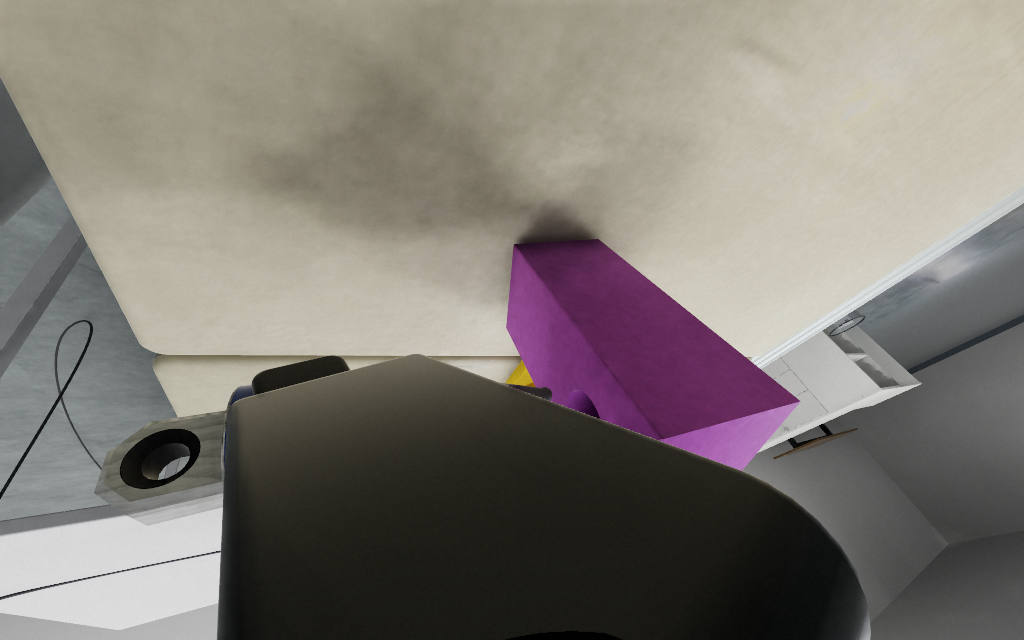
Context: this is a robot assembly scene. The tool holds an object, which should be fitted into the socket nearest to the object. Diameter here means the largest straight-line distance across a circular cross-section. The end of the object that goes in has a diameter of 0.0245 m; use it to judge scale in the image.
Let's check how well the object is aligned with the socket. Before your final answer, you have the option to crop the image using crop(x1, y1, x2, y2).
crop(420, 250, 710, 540)
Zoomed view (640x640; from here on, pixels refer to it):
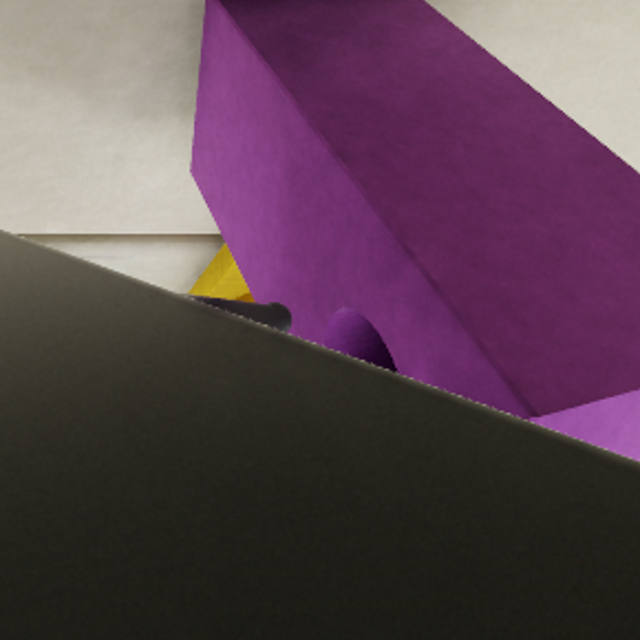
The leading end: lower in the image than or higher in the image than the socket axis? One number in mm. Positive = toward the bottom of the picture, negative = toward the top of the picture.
-15.1
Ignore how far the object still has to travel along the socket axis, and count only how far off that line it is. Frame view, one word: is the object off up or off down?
up
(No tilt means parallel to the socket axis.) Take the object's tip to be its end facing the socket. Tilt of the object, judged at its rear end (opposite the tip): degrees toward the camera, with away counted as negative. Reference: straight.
9°
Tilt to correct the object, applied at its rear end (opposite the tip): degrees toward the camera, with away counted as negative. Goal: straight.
-9°
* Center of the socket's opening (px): (362, 391)
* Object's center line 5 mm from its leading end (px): (265, 321)
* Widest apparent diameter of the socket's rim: 177 px
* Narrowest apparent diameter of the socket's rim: 73 px
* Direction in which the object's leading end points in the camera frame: [0.90, -0.07, 0.44]
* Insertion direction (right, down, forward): [0.95, -0.12, 0.30]
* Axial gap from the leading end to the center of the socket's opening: 11.4 mm
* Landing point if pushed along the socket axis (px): (346, 305)
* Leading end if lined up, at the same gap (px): (304, 405)
